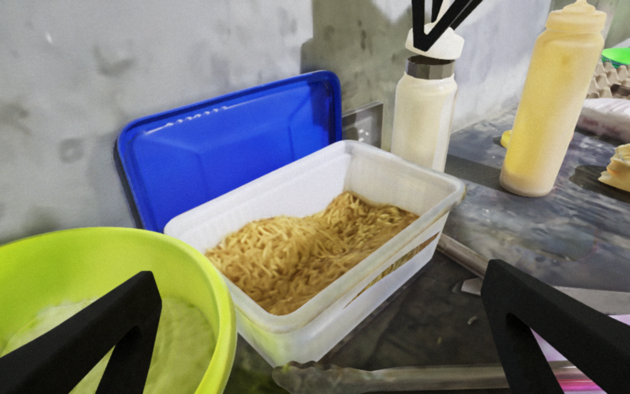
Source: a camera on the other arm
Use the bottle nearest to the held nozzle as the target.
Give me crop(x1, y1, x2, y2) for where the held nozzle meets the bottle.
crop(370, 0, 480, 110)
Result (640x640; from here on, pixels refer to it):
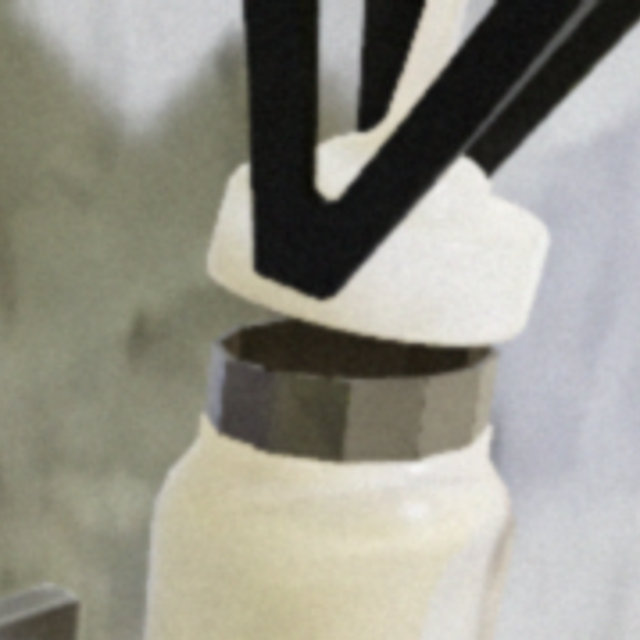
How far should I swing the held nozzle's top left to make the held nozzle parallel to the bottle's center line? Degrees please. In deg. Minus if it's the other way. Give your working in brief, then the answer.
Bottom at (362, 298)
30 mm back along its center line: (412, 119)
If it were straight, that would be at (385, 116)
The difference has a component of 27.8 px right
At about 6.04 px/mm, that's 27.8 / 6.04 = 4.6 mm
Its top leans asin(4.6 / 30) = 9° that way, so its bottom points left
Final answer: 9
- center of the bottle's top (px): (353, 346)
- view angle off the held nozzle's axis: 78°
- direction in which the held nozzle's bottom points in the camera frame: [-0.12, 0.81, 0.58]
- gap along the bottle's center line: 8.3 mm
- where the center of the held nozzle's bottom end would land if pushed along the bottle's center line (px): (356, 345)
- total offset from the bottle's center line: 0.7 mm
